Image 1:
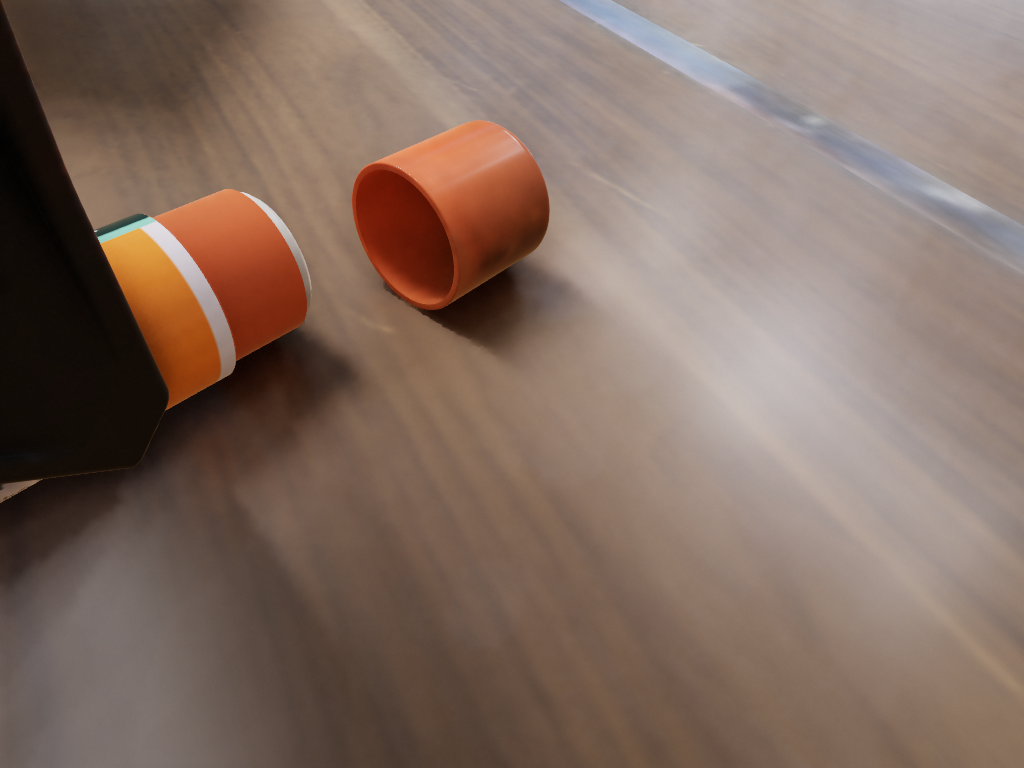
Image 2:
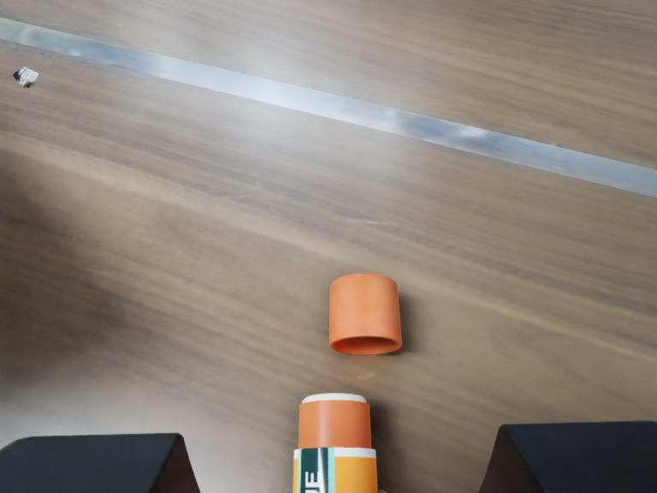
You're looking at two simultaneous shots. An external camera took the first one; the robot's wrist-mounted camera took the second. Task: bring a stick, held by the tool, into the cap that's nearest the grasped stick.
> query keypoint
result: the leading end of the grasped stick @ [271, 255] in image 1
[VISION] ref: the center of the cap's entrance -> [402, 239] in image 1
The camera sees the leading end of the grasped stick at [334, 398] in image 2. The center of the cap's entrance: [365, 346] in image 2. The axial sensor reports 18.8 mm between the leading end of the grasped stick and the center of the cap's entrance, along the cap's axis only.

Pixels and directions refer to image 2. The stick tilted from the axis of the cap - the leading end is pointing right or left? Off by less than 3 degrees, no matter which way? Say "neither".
neither
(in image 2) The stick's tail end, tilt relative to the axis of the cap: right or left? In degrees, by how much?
right, 1 degree
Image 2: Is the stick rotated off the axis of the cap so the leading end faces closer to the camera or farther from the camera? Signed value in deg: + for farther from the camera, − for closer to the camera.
+1
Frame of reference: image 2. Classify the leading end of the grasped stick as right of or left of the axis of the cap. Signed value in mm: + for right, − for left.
-12
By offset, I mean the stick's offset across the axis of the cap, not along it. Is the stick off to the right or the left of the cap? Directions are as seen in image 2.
It's off to the left.
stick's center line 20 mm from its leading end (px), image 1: [161, 307]
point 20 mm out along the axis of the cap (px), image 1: [309, 288]
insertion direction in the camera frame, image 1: [0.66, -0.50, 0.56]
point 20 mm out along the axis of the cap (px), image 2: [367, 402]
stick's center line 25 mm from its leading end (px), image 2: [335, 478]
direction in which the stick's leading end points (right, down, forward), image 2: [0.00, -0.87, 0.49]
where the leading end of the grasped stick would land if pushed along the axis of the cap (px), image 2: [334, 346]
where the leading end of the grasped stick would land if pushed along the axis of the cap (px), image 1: [358, 213]
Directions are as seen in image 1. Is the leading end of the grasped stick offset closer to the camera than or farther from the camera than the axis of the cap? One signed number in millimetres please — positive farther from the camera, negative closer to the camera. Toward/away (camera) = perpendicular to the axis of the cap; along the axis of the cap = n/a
+9
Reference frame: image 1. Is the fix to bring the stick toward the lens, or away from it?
Toward the lens, 9 mm.
